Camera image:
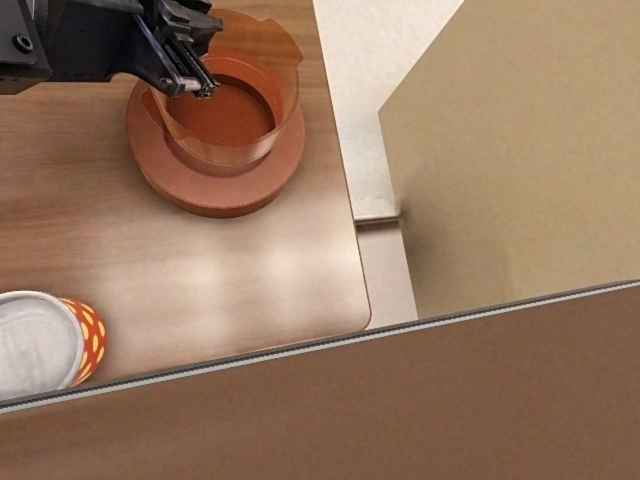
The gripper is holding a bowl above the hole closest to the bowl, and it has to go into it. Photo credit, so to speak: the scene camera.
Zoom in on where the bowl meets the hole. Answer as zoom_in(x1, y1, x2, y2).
zoom_in(120, 40, 350, 270)
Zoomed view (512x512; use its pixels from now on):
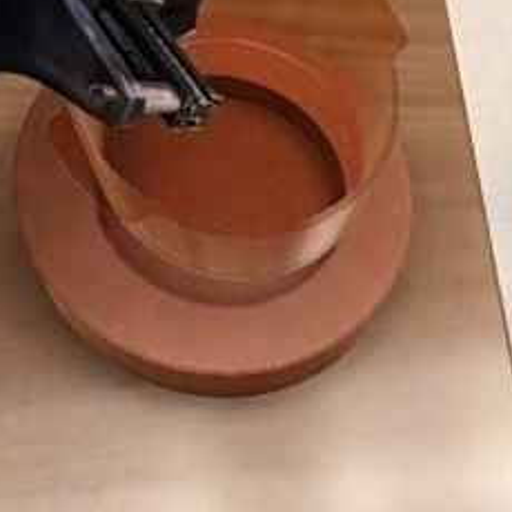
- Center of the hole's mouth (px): (223, 187)
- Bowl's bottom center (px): (235, 155)
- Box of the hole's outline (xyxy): [90, 74, 345, 306]
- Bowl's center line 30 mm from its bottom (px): (237, 100)
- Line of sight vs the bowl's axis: 28°
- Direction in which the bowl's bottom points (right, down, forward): [-0.25, 0.16, 0.96]
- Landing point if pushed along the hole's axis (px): (234, 207)

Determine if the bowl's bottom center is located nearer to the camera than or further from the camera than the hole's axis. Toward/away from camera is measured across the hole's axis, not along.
Nearer

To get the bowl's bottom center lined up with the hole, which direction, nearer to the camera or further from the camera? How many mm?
Further, 6.7 mm
